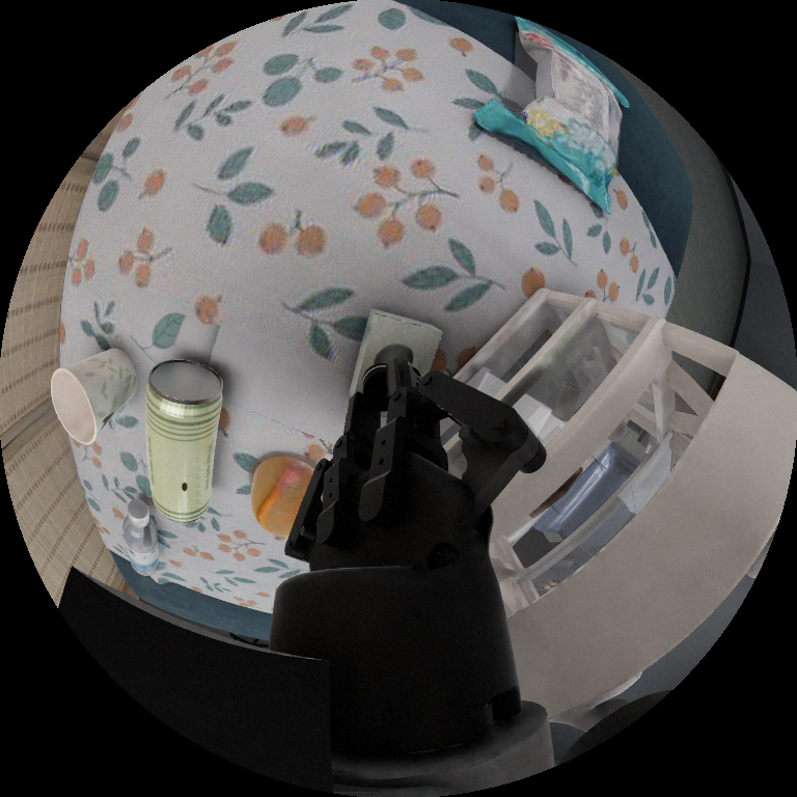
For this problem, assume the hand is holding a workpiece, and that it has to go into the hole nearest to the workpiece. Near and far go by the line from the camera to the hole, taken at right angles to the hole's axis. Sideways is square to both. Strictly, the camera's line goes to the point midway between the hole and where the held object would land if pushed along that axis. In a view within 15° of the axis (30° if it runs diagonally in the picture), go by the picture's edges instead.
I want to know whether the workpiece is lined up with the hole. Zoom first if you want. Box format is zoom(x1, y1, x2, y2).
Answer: zoom(330, 290, 480, 440)
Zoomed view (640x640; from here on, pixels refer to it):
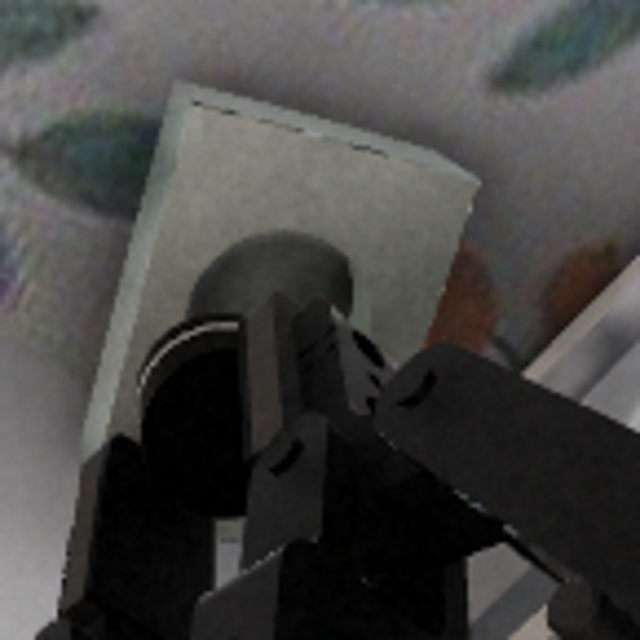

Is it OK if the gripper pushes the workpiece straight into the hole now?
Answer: No. Move the workpiece 14 mm to the right and 2 mm nearer to the camera. Then guide it straight in.
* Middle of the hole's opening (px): [279, 322]
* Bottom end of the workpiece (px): [216, 387]
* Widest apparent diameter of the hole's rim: 188 px
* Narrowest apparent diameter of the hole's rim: 174 px
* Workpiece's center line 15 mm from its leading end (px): [229, 423]
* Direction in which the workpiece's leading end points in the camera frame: [-0.19, -0.42, 0.89]
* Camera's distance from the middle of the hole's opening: 20.1 cm
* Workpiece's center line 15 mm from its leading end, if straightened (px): [229, 424]
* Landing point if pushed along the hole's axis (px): [208, 365]
